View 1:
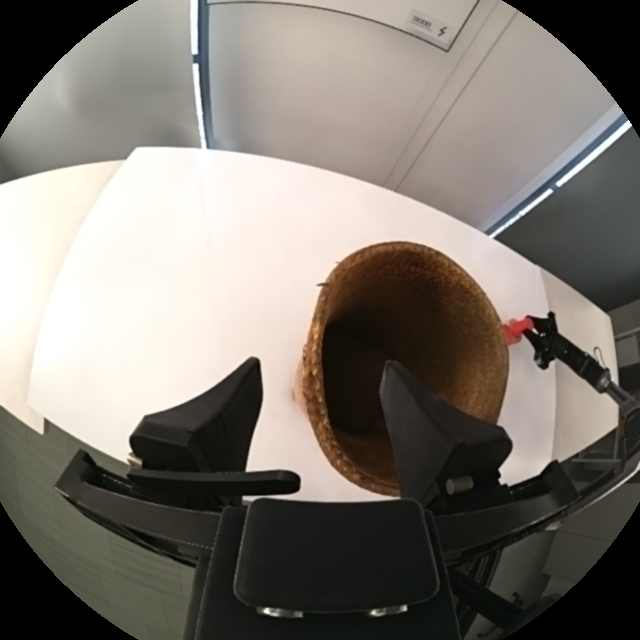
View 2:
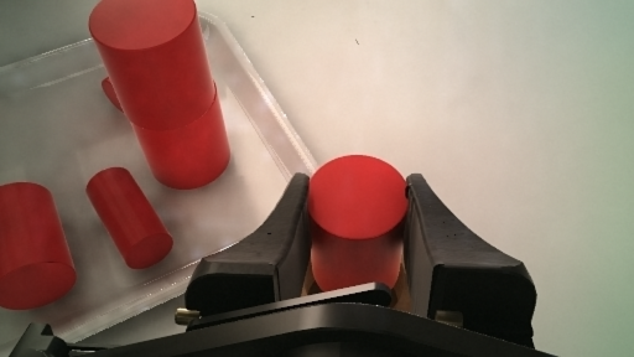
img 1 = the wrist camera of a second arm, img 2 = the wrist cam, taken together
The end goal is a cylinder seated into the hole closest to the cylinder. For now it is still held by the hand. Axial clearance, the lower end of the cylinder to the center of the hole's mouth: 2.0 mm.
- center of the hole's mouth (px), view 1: (515, 330)
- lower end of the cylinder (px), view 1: (515, 329)
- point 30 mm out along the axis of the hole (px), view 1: (524, 327)
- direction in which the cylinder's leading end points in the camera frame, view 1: [-0.19, 0.27, 0.94]
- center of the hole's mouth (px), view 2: (353, 275)
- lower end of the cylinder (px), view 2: (355, 265)
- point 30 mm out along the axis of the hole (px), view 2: (355, 236)
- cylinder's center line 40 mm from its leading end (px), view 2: (356, 209)
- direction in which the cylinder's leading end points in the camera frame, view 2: [0.04, 0.60, 0.80]
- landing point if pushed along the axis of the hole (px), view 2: (355, 267)
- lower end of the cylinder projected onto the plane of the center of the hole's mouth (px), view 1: (515, 329)

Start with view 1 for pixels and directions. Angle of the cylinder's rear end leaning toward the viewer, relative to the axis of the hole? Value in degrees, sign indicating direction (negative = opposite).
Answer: +1

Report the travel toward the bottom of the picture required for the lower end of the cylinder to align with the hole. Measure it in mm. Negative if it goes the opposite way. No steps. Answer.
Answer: +3.0

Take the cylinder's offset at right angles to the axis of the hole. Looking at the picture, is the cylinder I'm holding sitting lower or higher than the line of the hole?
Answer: higher

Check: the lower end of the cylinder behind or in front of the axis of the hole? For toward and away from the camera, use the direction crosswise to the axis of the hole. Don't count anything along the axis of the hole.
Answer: in front

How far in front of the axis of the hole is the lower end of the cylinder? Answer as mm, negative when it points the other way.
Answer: +2.1

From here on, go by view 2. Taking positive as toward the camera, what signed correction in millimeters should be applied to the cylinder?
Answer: +3.6 mm

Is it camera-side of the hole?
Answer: No.
